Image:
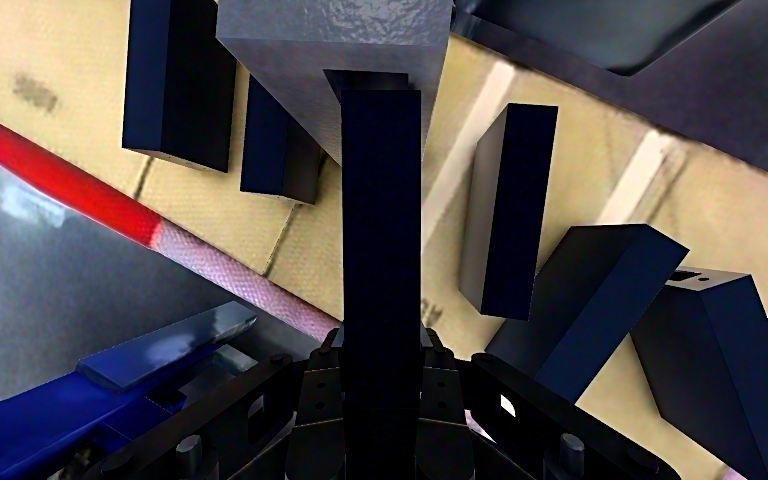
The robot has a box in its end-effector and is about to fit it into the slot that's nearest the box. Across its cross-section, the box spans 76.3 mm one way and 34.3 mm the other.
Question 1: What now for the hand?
Tilt the box's back end 6.5° left, pivoting on its leading end. Turn it 5.9° counterclockwise, as seen from its back end. Move the box 3.4 mm left and 2.6 mm closer to the camera. Then push it straight in.
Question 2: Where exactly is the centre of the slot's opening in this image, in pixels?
[376, 116]
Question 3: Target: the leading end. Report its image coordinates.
[381, 126]
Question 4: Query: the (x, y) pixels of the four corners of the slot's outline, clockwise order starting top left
[321, 69], [408, 73], [407, 144], [358, 140]
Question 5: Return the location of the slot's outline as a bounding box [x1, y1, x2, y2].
[321, 69, 408, 144]
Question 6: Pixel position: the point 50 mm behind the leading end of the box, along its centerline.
[381, 213]
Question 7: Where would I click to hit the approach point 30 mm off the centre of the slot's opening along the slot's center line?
[370, 169]
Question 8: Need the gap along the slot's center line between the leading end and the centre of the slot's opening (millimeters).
4.0 mm
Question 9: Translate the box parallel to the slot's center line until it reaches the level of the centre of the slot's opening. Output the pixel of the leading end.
[381, 119]
